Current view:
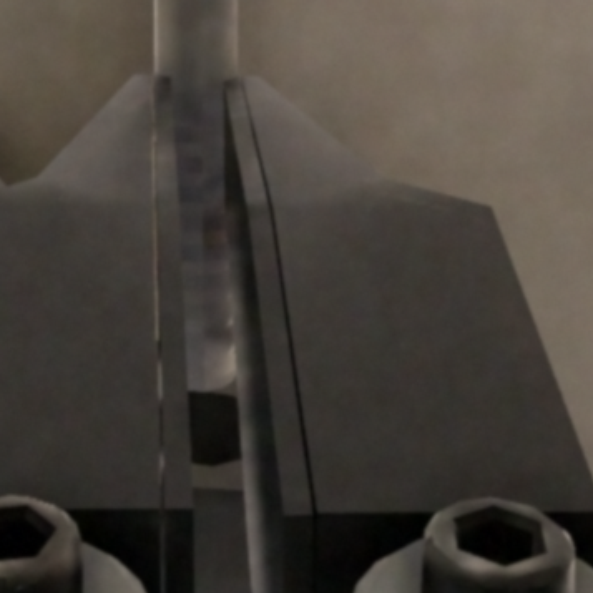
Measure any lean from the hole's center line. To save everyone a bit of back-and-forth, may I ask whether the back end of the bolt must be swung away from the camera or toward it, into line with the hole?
Toward
